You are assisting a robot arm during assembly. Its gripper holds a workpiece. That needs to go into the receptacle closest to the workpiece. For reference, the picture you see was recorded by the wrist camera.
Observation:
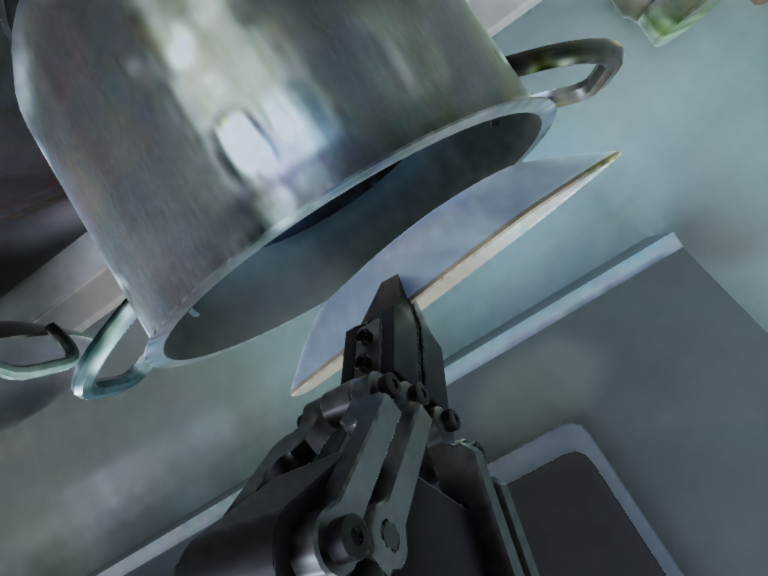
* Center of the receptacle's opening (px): [362, 251]
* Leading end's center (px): [414, 245]
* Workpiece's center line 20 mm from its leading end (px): [435, 273]
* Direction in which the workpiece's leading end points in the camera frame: [-0.59, -0.80, 0.11]
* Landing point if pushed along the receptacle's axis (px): [401, 225]

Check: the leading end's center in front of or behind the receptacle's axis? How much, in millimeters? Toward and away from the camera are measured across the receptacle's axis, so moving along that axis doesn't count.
Can't tell exactly from this view: somewhere between 11 mm in front and 3 mm behind. A closer look or another angle would help.

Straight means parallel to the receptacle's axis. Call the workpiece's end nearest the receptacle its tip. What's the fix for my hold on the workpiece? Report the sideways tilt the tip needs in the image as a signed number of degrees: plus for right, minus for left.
4°

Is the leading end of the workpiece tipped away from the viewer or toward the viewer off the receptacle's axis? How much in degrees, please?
2 degrees away

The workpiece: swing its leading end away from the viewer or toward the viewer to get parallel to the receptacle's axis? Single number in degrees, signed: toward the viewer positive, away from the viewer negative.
+2
